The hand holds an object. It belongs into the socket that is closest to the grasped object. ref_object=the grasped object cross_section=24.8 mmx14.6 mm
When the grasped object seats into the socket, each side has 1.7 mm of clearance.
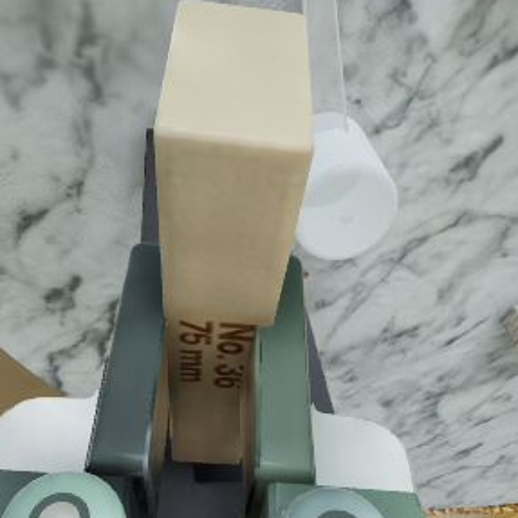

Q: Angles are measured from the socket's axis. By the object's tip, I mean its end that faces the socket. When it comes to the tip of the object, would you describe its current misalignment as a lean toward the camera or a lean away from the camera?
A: Away
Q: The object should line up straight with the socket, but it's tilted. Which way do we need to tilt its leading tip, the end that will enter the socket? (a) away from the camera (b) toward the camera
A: b
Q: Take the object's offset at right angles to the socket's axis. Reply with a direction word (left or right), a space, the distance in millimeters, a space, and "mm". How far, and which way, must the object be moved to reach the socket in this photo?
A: right 5.2 mm
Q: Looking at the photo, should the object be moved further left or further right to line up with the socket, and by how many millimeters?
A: Further right, 5.2 mm
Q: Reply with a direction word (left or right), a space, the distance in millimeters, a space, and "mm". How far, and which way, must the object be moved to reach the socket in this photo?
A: right 5.2 mm
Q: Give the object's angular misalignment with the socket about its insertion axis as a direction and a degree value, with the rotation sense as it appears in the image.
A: clockwise 6 deg
